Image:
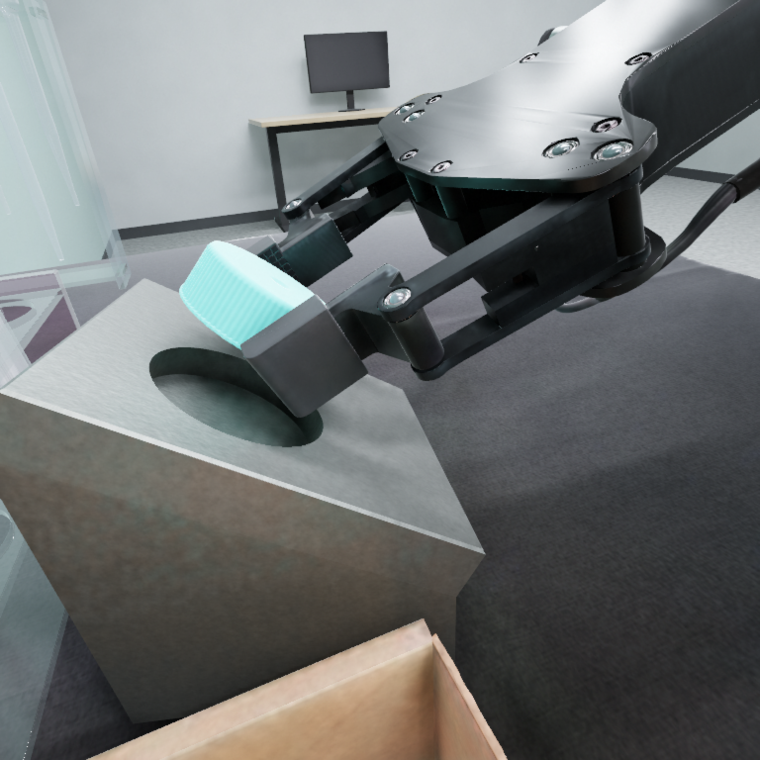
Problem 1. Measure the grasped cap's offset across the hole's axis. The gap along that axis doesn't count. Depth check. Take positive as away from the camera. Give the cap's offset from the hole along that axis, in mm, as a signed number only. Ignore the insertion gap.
+8.1
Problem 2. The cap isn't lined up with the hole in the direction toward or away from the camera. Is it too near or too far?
Too far
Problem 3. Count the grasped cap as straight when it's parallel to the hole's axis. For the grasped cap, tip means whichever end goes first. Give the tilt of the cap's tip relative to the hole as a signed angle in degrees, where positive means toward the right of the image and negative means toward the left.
-7°
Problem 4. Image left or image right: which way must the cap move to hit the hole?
Image right
